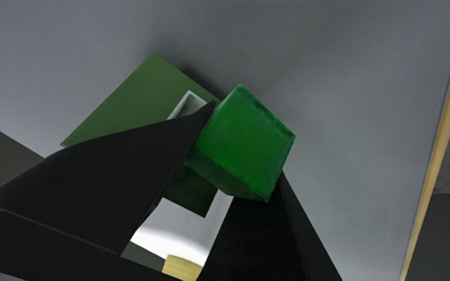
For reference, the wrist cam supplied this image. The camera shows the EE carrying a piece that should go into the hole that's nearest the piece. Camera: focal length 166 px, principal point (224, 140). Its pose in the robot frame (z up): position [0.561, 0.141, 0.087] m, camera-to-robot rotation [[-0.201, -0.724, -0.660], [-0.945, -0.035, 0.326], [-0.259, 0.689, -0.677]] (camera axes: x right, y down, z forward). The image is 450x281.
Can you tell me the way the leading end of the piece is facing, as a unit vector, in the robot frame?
[-0.65, 0.68, -0.34]
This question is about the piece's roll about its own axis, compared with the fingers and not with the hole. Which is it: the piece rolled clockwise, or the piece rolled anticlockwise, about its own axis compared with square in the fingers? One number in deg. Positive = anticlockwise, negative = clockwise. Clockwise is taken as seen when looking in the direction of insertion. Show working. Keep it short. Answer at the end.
Across its leading end, its midline runs from (194, 133) to (240, 170)
Square in the fingers, that would run from (192, 136) to (242, 168)
So it's rolled about 6° clockwise
=> -6
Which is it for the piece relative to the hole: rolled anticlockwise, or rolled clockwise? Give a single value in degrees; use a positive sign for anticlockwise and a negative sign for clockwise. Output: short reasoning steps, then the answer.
Across its leading end, its midline runs from (194, 133) to (240, 170)
Matched to the hole, that would run from (192, 136) to (242, 168)
So it's rolled about 6° clockwise
=> -6
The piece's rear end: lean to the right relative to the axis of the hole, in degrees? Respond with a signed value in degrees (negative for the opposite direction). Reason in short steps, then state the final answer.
Leading end at (218, 153)
30 mm back along its center line: (242, 143)
If it were straight, that would be at (242, 142)
The difference has a component of 0.5 px to the right
At about 1.79 px/mm, that's 0.5 / 1.79 = 0.3 mm
Its rear end leans asin(0.3 / 30) = 1° that way, so its leading end points to the left
=> 1
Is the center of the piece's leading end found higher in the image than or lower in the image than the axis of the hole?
lower
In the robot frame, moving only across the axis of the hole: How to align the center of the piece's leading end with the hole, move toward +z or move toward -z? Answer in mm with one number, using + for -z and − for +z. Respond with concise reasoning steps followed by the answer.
Move to the right ≈ -10.9 mm, along [-0.53, -0.73, -0.43]
Move toward the bottom of the picture ≈ -14.6 mm, along [-0.53, -0.12, 0.84]
z: -10.9 × -0.43 + -14.6 × 0.84 = -7.6 mm
=> 7.6
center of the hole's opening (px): (201, 131)
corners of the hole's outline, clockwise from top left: (189, 93), (236, 125), (213, 171), (157, 137)
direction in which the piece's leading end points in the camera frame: [-0.43, 0.21, 0.88]
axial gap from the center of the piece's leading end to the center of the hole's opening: 4.2 mm
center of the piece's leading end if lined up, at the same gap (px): (203, 129)
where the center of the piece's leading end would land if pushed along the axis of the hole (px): (216, 154)
